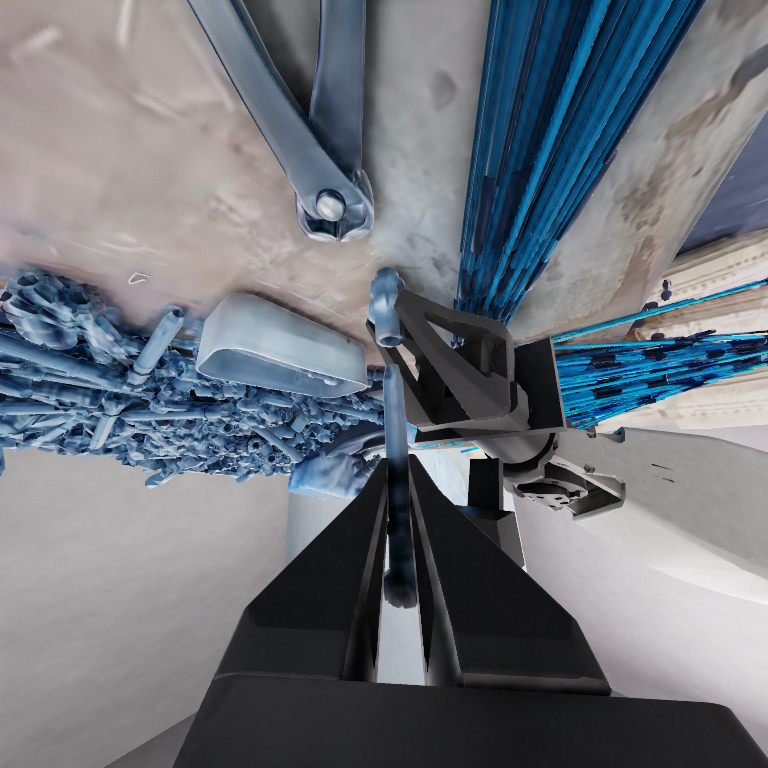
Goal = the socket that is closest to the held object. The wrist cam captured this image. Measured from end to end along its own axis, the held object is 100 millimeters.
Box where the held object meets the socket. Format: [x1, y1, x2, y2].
[310, 330, 460, 480]
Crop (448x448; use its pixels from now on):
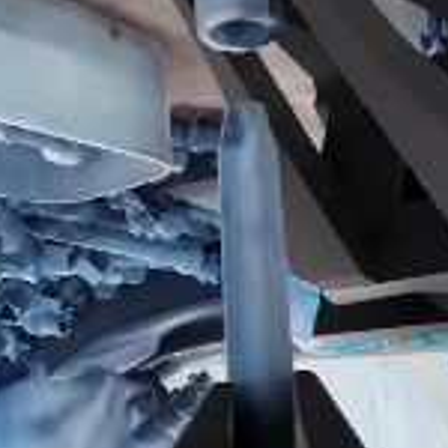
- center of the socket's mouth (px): (239, 33)
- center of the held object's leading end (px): (244, 107)
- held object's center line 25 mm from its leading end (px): (253, 249)
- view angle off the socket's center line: 62.6 deg
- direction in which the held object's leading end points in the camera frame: [-0.05, -0.96, 0.29]
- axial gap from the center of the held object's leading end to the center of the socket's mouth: 13.2 mm
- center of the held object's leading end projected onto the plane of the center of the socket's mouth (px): (240, 39)
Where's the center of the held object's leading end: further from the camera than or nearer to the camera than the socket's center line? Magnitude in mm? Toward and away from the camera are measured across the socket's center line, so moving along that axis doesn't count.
further, 2.4 mm
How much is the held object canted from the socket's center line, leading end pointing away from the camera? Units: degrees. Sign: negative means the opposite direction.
-0.7
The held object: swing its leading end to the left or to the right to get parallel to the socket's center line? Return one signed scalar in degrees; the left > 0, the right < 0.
+0.1
